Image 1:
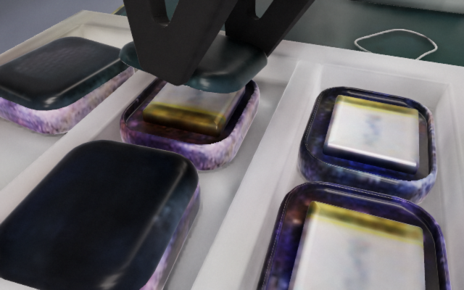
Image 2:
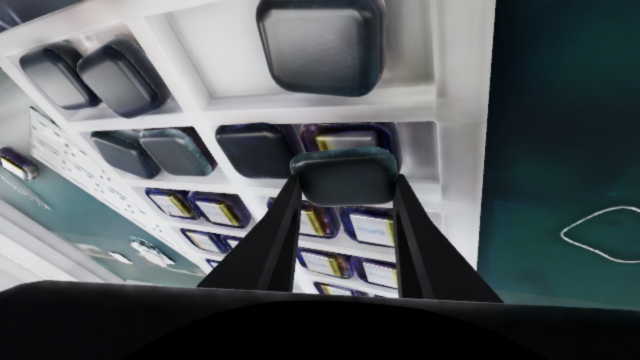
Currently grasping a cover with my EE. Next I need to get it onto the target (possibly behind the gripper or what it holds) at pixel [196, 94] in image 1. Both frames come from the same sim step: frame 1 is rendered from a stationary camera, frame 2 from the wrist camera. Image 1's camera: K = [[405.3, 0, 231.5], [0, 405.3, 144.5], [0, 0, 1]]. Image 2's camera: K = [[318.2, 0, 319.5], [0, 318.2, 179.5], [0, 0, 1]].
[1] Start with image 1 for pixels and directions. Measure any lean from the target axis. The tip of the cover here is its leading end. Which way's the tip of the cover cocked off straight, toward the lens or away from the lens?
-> Toward
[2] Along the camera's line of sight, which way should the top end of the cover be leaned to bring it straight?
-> Toward the camera
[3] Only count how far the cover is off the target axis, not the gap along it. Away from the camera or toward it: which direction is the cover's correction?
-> Toward the camera.
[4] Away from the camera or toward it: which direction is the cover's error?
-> Away from the camera.
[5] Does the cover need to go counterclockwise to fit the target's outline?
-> Yes
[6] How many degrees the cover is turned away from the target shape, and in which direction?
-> 3° clockwise
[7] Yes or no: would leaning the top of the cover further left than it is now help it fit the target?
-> yes
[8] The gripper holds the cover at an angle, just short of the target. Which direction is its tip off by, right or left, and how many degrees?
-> Left, 11 degrees
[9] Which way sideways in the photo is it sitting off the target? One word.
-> right
